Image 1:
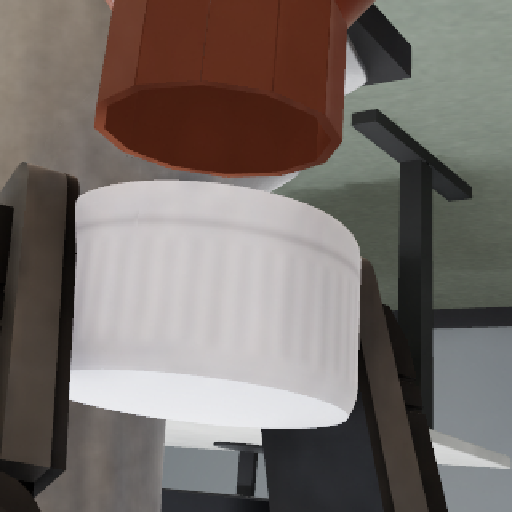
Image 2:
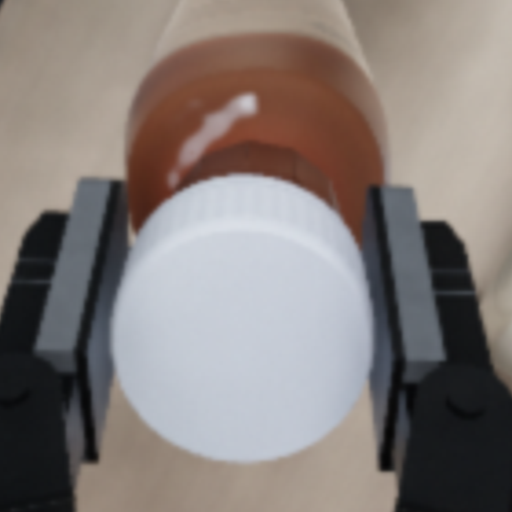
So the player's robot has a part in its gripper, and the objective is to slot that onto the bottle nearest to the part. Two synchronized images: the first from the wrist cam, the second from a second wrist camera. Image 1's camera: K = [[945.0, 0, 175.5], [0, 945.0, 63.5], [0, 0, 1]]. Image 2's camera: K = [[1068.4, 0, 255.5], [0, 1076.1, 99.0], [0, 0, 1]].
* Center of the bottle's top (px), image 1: (215, 134)
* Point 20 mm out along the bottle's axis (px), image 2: (250, 312)
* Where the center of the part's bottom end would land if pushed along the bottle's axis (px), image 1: (217, 139)
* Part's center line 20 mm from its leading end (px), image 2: (242, 346)
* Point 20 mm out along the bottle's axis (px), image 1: (199, 283)

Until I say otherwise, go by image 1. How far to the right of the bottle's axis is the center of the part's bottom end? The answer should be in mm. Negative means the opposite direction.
+0.3

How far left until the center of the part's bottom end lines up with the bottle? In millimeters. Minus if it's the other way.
+0.3
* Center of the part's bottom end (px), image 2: (245, 284)
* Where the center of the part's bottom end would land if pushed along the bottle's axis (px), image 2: (247, 253)
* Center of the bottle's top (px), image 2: (253, 260)
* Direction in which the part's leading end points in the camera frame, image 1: [0.11, -0.88, 0.46]
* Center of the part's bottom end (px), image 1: (207, 232)

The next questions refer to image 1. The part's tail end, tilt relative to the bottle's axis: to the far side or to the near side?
Near side
